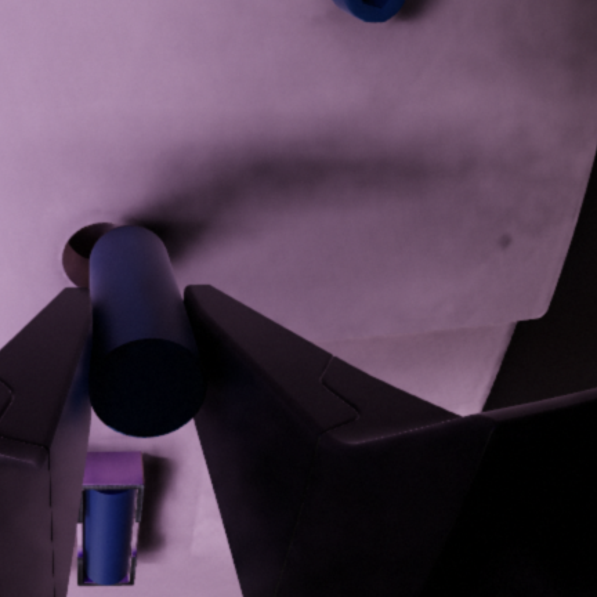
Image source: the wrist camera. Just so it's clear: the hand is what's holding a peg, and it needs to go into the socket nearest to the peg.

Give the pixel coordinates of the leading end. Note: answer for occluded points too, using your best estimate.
(128, 261)
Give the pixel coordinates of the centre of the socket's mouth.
(104, 259)
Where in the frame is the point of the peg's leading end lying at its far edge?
(131, 297)
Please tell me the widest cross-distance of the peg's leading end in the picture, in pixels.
79 px
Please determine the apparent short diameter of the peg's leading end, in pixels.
73 px
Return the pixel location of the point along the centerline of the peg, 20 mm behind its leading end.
(135, 302)
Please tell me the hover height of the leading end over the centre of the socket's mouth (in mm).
4.4 mm
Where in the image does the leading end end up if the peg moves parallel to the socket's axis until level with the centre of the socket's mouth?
(127, 250)
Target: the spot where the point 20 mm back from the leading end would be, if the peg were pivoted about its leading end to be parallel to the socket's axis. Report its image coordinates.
(135, 320)
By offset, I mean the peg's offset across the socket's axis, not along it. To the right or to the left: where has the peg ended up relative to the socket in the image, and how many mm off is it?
To the right, 5.0 mm
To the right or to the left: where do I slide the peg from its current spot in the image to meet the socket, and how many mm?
To the left, 5.0 mm
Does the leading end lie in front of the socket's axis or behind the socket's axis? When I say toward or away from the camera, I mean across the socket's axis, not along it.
In front
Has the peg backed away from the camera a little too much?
No
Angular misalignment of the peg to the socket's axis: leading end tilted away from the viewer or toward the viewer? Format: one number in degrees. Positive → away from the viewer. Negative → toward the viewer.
10.3
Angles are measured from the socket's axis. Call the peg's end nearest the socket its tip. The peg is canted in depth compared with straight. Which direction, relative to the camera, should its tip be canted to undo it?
Toward the camera
